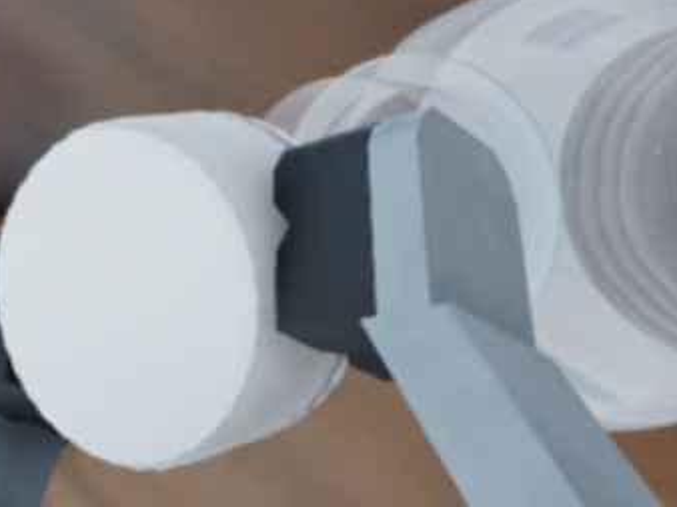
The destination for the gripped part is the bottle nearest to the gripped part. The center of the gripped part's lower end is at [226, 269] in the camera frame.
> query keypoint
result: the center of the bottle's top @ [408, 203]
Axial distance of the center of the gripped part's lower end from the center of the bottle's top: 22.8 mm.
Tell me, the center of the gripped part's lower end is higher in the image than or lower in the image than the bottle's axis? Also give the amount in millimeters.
5 mm lower

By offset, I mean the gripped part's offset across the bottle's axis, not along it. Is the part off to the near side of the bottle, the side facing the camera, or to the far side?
far

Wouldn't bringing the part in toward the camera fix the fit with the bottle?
Yes

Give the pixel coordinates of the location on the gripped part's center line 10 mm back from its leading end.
[168, 281]

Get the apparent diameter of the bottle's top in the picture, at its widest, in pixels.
307

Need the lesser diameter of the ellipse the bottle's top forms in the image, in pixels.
273

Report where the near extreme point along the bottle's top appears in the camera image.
[554, 191]

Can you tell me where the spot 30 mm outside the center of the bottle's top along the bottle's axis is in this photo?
[260, 210]

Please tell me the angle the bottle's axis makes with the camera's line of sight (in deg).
26.4

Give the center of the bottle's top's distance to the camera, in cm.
15.1 cm

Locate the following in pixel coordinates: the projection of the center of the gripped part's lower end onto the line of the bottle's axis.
[300, 208]

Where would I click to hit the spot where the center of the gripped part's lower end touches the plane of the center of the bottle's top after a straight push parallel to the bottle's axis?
[339, 258]
